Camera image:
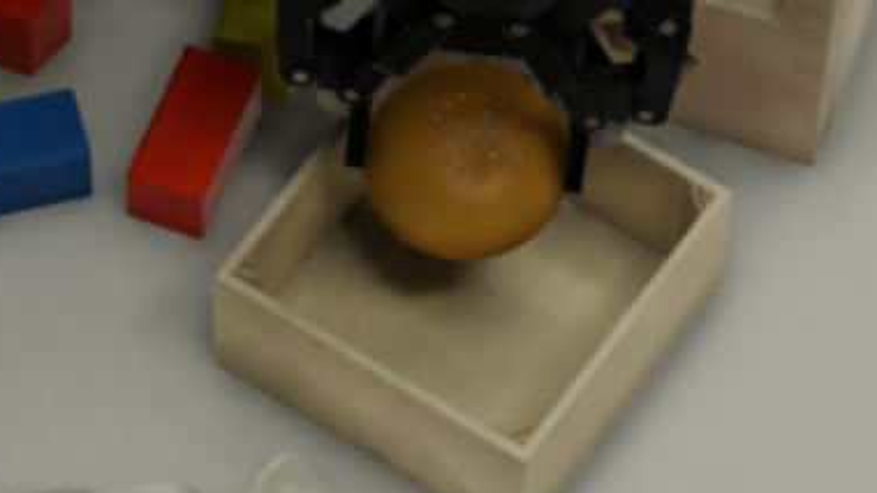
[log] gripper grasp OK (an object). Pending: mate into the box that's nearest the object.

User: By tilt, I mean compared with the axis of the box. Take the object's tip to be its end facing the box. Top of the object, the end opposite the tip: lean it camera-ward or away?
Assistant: Away
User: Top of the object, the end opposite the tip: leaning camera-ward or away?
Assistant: Camera-ward
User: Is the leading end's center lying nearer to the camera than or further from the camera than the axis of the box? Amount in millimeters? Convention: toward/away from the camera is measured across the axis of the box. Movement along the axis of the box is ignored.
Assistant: 24.2 mm further
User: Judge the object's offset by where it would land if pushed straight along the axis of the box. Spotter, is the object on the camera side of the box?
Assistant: No
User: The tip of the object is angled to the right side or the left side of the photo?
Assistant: It is angled to the left side.
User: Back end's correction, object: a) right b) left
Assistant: b
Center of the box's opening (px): x=475, y=234
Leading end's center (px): x=464, y=163
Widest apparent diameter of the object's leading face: 208 px
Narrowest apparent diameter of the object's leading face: 194 px
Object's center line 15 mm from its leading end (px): x=467, y=147
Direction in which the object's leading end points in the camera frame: [-0.05, 0.31, 0.95]
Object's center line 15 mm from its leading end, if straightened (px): x=465, y=140
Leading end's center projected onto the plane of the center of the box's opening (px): x=464, y=174
